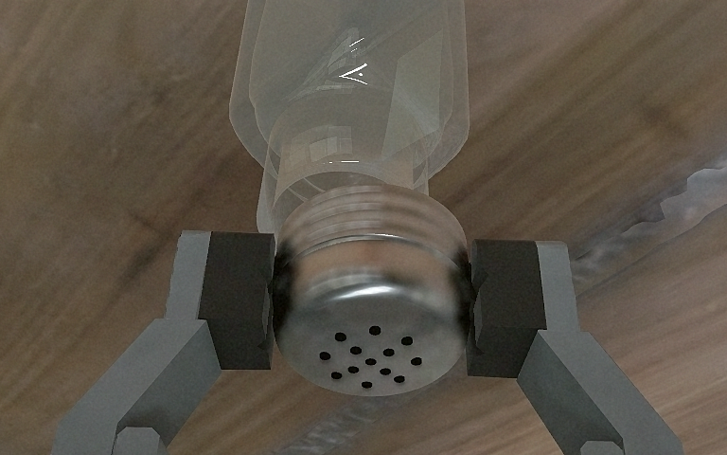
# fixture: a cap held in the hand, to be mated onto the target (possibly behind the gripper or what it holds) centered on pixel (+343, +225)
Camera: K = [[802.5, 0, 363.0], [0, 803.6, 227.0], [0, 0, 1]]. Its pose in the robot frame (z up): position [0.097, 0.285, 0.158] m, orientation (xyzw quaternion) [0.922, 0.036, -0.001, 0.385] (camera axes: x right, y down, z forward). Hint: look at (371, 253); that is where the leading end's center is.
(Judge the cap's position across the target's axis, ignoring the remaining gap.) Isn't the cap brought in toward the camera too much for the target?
No

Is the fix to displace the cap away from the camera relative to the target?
No

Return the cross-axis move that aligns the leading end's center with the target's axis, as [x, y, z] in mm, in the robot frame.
[-5.2, 1.8, 0.0]

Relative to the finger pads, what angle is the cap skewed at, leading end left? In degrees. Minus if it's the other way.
0

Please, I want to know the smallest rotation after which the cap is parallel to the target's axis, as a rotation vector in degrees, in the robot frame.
[0, -1, 0]

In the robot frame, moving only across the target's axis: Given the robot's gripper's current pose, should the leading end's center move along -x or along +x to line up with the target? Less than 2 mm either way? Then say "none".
-x

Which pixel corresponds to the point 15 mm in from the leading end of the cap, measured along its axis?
(371, 322)

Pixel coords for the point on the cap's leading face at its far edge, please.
(367, 313)

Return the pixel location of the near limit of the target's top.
(345, 158)

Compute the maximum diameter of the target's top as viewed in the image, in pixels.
172

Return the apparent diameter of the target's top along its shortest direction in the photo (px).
121

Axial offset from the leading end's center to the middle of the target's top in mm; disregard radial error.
4.6 mm

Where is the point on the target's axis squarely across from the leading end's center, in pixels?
(341, 244)

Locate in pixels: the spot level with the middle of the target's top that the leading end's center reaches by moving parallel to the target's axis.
(372, 234)
